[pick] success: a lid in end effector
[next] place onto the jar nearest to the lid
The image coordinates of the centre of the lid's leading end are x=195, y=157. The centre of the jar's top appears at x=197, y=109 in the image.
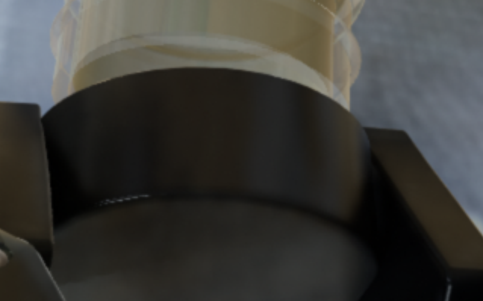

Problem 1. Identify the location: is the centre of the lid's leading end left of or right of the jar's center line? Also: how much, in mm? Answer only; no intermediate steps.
Right, 0.2 mm
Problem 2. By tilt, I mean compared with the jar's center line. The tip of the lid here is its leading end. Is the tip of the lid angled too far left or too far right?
Too far left
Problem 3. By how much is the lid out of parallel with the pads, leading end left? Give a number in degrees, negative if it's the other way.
-2
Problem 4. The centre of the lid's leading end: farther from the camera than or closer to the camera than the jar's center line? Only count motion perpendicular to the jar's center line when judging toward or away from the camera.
Farther
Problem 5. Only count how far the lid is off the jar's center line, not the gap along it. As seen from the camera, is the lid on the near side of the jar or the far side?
far
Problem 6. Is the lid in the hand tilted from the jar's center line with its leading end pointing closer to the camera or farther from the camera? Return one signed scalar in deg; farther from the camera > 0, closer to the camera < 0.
5
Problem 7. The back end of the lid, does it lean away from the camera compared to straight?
No
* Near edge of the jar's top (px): x=202, y=36
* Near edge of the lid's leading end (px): x=201, y=64
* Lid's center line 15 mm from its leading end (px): x=198, y=271
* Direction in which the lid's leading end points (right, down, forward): [0.07, -0.79, 0.60]
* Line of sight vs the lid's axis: 61°
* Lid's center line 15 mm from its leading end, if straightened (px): x=186, y=274
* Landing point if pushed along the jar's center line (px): x=198, y=116
